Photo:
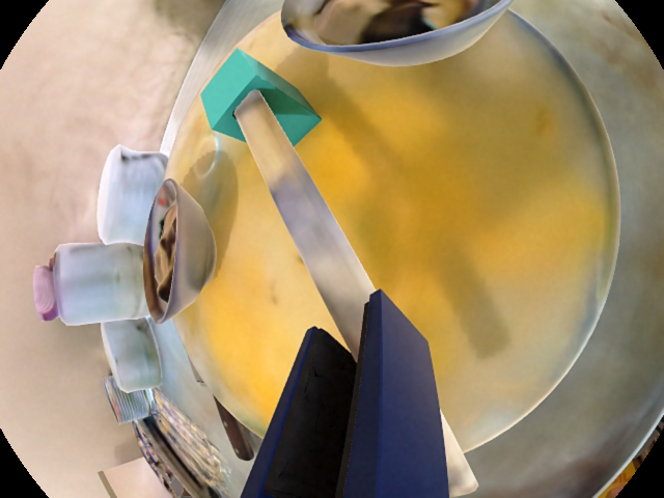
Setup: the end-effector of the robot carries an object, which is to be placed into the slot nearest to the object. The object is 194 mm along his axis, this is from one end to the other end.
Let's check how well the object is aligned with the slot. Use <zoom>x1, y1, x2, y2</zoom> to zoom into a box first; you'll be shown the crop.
<zoom>190, 30, 340, 180</zoom>
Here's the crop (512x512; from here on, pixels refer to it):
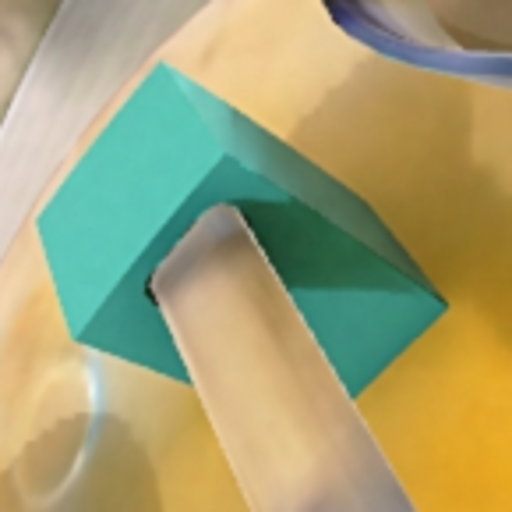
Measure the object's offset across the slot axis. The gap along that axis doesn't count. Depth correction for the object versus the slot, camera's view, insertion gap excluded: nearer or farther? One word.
farther
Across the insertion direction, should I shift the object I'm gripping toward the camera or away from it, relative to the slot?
I should shift it away from the camera.
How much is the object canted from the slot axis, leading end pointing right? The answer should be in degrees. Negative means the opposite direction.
0
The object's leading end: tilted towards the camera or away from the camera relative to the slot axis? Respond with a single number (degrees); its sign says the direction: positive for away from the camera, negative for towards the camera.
0
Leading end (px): (195,250)
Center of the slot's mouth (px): (196,257)
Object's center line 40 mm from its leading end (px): (283,421)
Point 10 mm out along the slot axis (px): (214,291)
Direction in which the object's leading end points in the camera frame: [-0.46, -0.84, 0.28]
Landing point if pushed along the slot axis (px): (192,244)
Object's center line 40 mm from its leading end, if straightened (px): (284,418)
